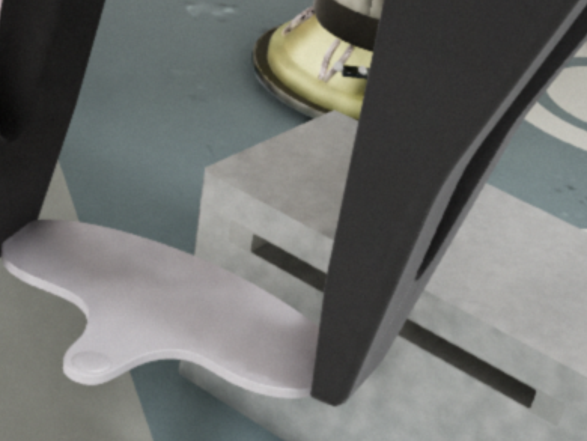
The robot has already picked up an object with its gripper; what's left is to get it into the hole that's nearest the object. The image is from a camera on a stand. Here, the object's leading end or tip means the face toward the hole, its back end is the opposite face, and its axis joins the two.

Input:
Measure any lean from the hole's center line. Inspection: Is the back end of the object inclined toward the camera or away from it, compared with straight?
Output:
The back end is inclined 5.3° toward the camera.
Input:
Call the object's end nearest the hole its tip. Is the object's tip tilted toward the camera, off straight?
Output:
No.
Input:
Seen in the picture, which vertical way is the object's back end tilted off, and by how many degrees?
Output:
Down, 6.9°
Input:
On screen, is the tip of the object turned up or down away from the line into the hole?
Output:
up
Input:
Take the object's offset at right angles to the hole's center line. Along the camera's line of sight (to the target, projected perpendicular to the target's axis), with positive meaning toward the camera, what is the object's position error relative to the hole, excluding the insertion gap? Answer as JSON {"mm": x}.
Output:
{"mm": -1.5}
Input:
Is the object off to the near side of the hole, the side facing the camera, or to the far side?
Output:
far
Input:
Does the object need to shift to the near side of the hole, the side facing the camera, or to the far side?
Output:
near
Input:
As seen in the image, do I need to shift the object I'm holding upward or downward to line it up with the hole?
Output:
downward
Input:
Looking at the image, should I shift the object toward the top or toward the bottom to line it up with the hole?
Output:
Shift it toward the bottom of the image.
